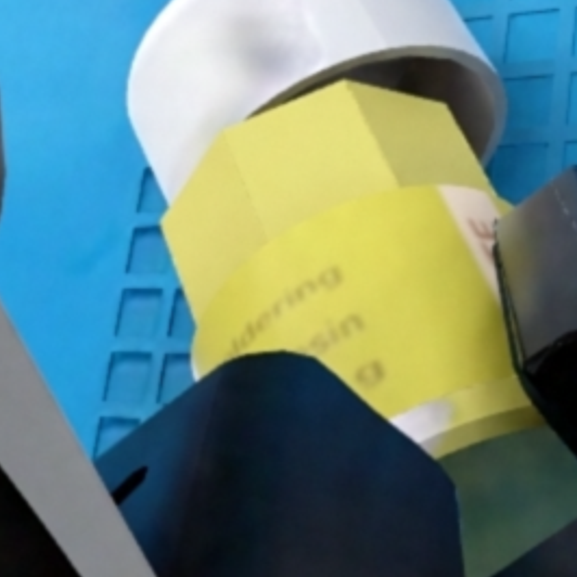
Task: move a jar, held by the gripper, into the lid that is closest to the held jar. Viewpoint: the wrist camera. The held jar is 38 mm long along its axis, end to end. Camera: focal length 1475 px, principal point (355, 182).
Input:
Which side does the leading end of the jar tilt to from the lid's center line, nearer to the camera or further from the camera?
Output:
further

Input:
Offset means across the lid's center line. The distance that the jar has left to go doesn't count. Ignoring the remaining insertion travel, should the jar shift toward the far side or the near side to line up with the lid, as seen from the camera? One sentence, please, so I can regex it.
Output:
It should shift toward the far side.

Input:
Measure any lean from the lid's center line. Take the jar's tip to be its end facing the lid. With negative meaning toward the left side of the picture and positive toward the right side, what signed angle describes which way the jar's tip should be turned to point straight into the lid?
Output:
-3°
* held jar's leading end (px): (316, 199)
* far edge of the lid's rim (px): (386, 244)
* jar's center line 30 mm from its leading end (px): (434, 459)
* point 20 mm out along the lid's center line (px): (440, 336)
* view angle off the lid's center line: 58°
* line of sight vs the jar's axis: 52°
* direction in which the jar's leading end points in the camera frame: [-0.34, -0.71, 0.62]
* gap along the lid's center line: 3 mm
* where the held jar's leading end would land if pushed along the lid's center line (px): (305, 178)
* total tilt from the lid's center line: 7°
